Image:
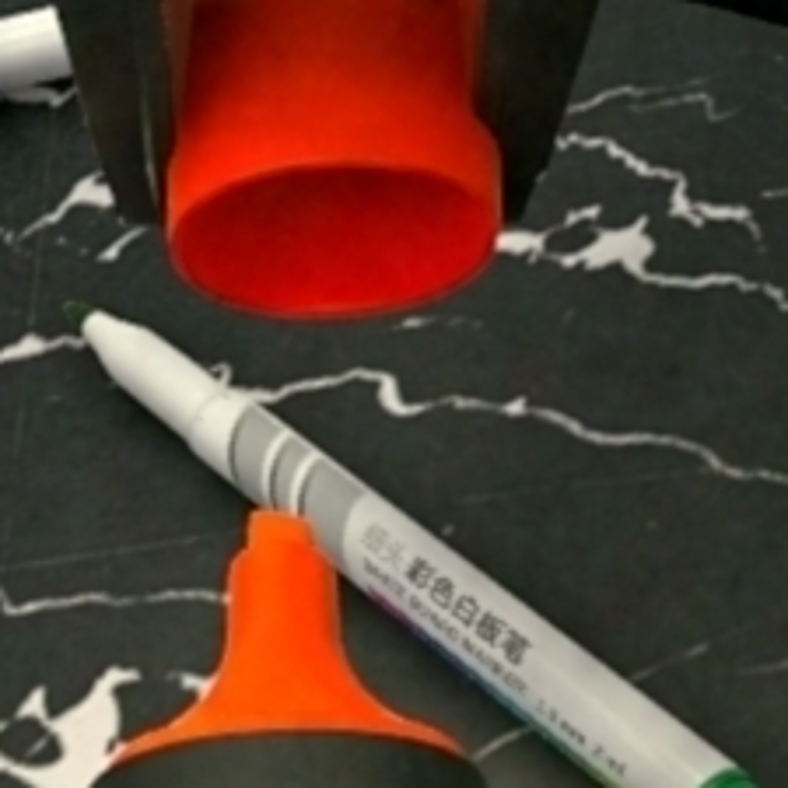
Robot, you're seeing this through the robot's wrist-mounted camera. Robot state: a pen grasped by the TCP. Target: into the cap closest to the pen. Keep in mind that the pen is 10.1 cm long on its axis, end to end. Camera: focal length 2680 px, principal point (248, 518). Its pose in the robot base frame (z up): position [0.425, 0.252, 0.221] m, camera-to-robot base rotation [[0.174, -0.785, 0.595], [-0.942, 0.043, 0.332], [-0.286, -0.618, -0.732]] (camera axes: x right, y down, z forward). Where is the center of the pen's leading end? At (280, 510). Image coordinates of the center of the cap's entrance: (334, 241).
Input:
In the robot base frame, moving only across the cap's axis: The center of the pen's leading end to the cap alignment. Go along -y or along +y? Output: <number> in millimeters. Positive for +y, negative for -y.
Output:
-4.7

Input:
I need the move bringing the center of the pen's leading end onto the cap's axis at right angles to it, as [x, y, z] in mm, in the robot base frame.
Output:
[0.9, -4.7, 1.0]

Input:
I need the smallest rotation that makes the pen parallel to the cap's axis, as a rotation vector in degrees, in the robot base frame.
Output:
[0, -1, -1]
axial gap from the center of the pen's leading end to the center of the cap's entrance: 27.4 mm

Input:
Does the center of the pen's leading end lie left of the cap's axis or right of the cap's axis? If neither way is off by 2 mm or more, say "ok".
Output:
left

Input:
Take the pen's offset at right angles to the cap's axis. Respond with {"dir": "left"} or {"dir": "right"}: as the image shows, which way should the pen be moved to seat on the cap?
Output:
{"dir": "right"}
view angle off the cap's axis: 42 deg
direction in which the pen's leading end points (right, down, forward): [0.00, -0.73, 0.68]

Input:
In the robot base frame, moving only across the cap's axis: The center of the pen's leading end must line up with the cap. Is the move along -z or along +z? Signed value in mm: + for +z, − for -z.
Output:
1.0

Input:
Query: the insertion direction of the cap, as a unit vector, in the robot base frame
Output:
[0.98, 0.18, -0.04]

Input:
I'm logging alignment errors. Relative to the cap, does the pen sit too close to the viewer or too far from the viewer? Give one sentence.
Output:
It sits too far from the viewer.

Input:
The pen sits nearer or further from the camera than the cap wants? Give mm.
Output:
Further, 2.2 mm.
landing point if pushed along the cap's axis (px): (281, 261)
